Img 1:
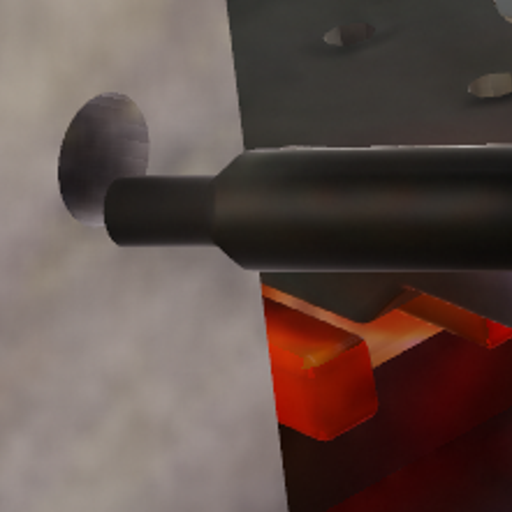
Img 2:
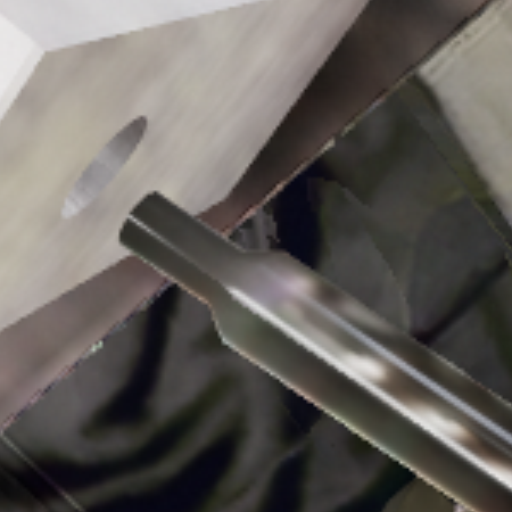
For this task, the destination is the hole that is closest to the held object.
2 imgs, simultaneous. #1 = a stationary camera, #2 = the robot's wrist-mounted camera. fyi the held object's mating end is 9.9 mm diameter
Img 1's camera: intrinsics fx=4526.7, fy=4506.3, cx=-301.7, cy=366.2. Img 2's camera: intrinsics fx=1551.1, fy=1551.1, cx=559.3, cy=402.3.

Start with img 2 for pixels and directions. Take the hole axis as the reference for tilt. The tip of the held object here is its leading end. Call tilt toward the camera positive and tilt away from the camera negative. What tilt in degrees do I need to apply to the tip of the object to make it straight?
+10°
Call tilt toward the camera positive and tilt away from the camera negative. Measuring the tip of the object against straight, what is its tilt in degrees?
-10°
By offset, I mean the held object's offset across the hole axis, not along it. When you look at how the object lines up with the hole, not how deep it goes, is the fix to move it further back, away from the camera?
No
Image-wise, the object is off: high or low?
Low
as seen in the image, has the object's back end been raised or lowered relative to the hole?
it's been raised.
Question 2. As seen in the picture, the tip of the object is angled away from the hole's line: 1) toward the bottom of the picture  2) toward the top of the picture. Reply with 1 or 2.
1
